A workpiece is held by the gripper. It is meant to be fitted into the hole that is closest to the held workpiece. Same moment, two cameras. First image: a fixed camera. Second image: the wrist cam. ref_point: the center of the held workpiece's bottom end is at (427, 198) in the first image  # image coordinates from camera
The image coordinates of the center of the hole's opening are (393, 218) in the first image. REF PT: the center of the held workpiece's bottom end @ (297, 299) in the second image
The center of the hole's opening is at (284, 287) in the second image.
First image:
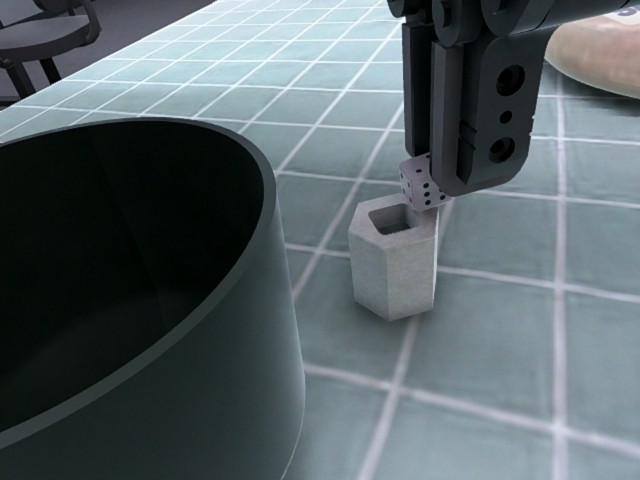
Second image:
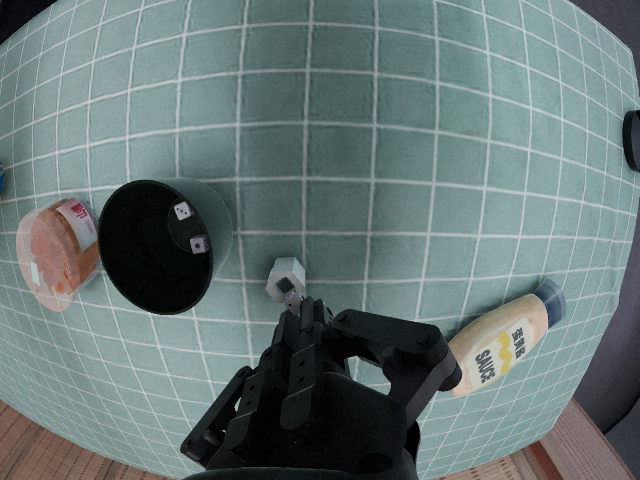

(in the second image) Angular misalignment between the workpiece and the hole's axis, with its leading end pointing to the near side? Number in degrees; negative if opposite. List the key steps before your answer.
Leading end at (297, 299)
10 mm back along its center line: (295, 305)
If it were straight, that would be at (296, 306)
The difference has a component of 1.1 px to the near side
At about 1.37 px/mm, that's 1.1 / 1.37 = 0.8 mm
Its back end leans asin(0.8 / 10) = 5° that way, so its leading end points to the far side
Answer: -5
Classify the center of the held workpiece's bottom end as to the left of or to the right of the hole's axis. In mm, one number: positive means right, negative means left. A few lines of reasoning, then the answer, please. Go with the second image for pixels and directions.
Leading end at (297, 299), hole at (284, 287)
Gap along the axis ≈ 2.2 mm
Pushed straight in, it lands at (297, 297)
Its miss has a component of 14.1 px right
Scale that way ≈ 1.5 px/mm
Offset = 14.1 / 1.5 = 9.4 mm
Answer: 9.4
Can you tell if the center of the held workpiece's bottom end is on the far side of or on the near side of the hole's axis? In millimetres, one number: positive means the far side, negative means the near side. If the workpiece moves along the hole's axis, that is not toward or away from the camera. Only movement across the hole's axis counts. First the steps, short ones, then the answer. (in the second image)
The second image: leading end at (297, 299), hole at (284, 287)
The first image: leading end at (427, 198), hole at (393, 218)
Let g be the gap along the axis, d the offset away from the second image's camera, and s the offset to the right in the second image
s ≈ 9.4 mm
In the second image it looks 6.0 mm out along the axis: 0.44 g + 0.9 d - 0.05 s = 6.0
In the first image it looks 5.4 mm out along the axis: 0.81 g - 0.23 d + 0.54 s = 5.4
Solving: g = 2.1 mm, d = 6.1 mm
Answer: 6.1
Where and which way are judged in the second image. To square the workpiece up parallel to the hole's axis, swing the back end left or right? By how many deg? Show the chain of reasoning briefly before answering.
Leading end at (297, 299)
10 mm back along its center line: (295, 305)
If it were straight, that would be at (296, 306)
The difference has a component of 1.2 px left
At about 1.58 px/mm, that's 1.2 / 1.58 = 0.8 mm
Its back end leans asin(0.8 / 10) = 5° that way, so its leading end points right
Answer: Right, 5°
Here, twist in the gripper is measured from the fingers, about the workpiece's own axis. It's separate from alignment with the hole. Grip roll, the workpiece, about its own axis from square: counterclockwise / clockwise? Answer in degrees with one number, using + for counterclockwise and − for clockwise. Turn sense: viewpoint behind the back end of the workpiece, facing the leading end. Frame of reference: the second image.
-1
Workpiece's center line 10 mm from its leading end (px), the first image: (424, 167)
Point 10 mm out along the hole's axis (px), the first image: (393, 187)
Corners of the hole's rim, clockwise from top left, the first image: (365, 212), (405, 202), (423, 225), (380, 236)
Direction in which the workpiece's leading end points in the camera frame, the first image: [0.22, 0.75, 0.62]
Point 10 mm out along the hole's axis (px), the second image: (283, 294)
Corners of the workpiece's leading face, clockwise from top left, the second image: (285, 296), (299, 288), (309, 301), (295, 309)
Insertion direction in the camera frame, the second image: [-0.03, -0.27, 0.96]
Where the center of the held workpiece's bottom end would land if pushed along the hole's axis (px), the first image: (427, 204)
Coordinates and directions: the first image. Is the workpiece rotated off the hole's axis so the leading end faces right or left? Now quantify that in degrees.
Right, 6°
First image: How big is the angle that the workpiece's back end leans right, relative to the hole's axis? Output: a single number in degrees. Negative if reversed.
-6
